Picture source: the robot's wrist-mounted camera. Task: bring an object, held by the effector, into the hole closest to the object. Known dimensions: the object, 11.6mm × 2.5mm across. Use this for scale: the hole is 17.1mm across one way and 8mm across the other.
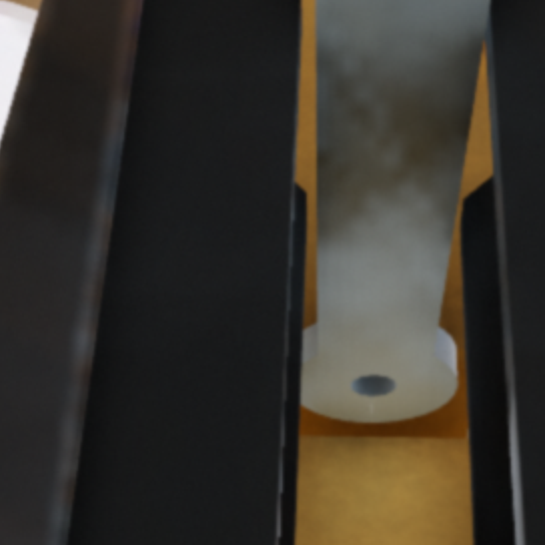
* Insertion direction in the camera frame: [-0.05, 0.70, 0.72]
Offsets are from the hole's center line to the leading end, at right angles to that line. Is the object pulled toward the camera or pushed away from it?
pulled
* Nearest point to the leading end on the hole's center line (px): (371, 373)
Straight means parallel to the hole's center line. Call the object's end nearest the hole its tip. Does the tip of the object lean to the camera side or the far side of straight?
It leans to the far side, by 7.5°.
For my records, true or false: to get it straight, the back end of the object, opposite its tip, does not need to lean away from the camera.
False
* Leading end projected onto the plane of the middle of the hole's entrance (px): (369, 424)
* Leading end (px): (370, 406)
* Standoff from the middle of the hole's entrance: 0.23 cm
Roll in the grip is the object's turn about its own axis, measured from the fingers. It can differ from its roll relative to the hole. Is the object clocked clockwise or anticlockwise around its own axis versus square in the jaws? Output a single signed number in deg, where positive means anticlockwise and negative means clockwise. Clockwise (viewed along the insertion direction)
0.5
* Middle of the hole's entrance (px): (370, 390)
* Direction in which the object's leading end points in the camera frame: [-0.05, 0.60, 0.80]
